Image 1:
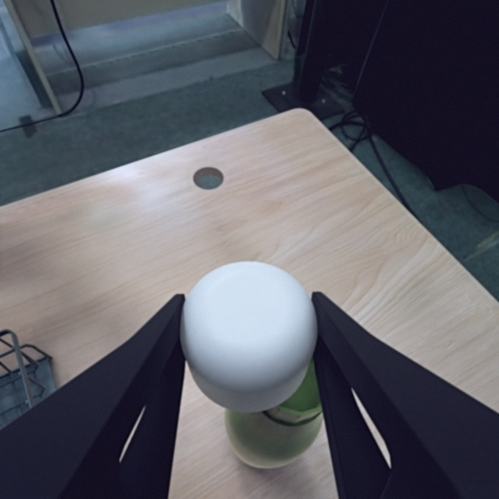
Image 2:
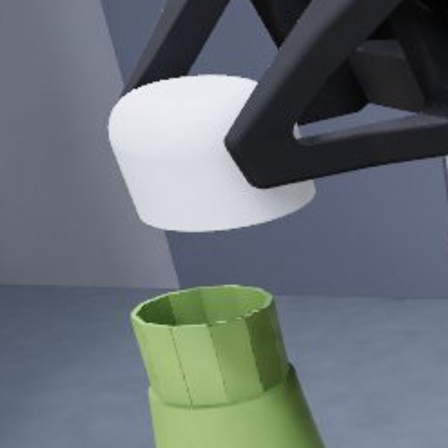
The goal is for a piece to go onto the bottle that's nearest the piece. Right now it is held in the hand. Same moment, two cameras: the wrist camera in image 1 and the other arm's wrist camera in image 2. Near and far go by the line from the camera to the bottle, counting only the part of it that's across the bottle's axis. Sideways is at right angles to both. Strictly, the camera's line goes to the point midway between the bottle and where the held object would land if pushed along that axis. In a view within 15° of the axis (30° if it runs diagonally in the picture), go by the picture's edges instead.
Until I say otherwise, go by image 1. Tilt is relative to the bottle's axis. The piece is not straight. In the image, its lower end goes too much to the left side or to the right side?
right
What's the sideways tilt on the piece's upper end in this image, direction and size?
Left, 2.1°
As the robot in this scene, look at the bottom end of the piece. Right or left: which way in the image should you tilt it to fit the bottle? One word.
left
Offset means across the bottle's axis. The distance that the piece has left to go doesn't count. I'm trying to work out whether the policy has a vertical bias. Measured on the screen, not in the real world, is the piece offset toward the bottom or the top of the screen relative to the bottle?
Bottom
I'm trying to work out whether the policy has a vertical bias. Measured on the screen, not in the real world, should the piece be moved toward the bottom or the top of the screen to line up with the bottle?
Top
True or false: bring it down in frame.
False
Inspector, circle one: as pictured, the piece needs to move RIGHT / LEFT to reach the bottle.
Right
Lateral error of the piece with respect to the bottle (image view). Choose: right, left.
Left
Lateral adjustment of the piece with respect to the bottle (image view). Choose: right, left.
Right
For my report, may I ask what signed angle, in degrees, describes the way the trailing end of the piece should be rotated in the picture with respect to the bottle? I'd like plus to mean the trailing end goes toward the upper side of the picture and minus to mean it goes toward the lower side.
-6.7°
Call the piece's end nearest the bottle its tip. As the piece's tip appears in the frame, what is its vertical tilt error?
Tip tilted down
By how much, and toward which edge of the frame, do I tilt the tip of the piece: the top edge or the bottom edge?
6.7° toward the top edge
